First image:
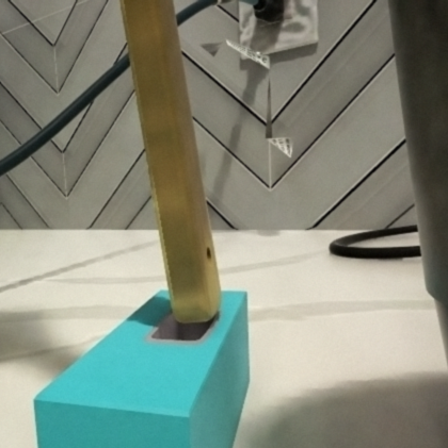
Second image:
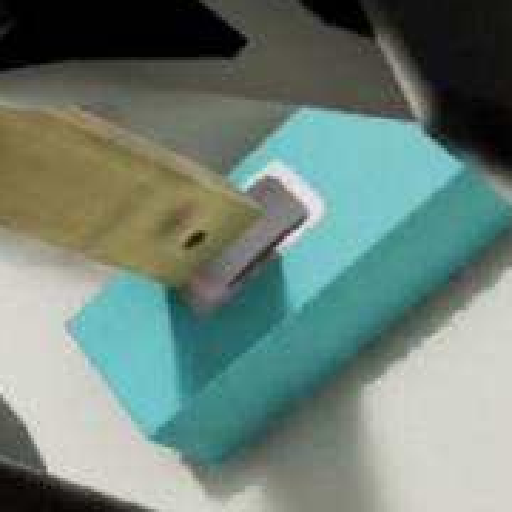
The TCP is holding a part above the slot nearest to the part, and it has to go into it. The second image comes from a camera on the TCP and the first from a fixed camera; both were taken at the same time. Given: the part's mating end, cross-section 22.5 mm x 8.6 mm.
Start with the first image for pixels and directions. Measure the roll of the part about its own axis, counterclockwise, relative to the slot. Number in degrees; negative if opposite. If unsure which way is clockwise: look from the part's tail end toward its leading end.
-0.5

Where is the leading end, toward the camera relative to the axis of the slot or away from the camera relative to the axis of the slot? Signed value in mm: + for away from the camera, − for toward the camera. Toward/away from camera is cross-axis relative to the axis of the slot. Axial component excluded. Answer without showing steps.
3.0

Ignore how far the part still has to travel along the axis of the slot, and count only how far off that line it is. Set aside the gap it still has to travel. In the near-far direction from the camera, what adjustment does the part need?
Move it nearer the camera.

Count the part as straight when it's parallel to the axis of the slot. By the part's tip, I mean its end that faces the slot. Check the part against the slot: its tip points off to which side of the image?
Right

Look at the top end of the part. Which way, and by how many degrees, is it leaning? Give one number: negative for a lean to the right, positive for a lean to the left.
+6.2°

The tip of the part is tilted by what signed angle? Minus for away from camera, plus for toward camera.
+2.1°

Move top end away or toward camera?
toward
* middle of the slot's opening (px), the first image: (186, 323)
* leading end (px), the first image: (201, 315)
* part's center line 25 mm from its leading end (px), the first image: (185, 214)
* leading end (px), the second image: (209, 236)
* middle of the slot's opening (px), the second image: (238, 236)
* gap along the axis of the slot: 1.3 mm
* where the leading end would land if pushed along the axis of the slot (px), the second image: (212, 238)
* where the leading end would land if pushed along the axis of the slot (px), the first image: (202, 320)

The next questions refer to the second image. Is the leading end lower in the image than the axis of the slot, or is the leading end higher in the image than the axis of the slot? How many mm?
2.6 mm lower
